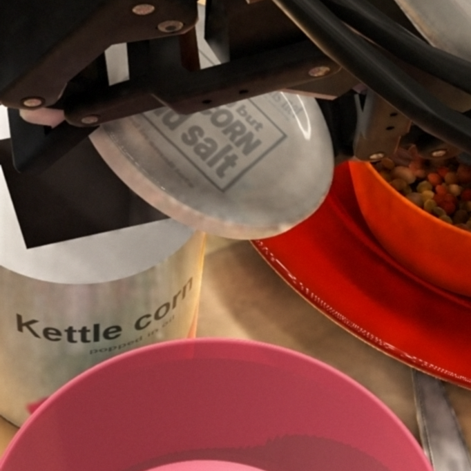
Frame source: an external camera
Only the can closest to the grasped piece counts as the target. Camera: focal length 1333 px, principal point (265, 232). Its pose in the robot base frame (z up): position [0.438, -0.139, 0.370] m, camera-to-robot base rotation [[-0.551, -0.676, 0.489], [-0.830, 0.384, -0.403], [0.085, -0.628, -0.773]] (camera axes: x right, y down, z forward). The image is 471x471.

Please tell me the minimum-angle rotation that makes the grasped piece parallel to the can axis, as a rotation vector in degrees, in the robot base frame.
[-23, 14, 0]

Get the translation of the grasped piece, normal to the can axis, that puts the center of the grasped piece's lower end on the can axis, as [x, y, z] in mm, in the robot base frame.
[16.7, 28.2, 0.0]

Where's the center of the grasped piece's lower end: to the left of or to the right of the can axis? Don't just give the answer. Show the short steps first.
Leading end at (200, 121), can at (80, 178)
Gap along the axis ≈ 24.4 mm
Pushed straight on, it lands at (196, 180)
Its miss has a component of 116.1 px right
Scale that way ≈ 3.54 px/mm
Offset = 116.1 / 3.54 = 32.8 mm
Final answer: Right

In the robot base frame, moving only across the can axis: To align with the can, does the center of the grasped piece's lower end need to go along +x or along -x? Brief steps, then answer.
Move right ≈ -32.8 mm, along [-0.51, -0.86, 0.00]
Move to the far side ≈ -0.2 mm, along [0.86, -0.51, 0.00]
x: -32.8 × -0.51 + -0.2 × 0.86 = 16.6 mm
Final answer: +x

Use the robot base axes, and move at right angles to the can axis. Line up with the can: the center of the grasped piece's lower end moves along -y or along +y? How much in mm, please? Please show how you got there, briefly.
Move right ≈ -32.8 mm, along [-0.51, -0.86, 0.00]
Move to the far side ≈ -0.2 mm, along [0.86, -0.51, 0.00]
y: -32.8 × -0.86 + -0.2 × -0.51 = 28.3 mm
Final answer: +y, 28.3 mm

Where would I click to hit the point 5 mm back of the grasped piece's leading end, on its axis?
(209, 109)

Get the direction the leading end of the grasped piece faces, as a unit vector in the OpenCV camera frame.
[-0.52, 0.55, 0.65]

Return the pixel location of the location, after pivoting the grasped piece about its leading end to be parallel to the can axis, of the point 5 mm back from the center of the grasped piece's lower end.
(201, 108)

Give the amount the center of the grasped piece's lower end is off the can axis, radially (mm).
32.8 mm
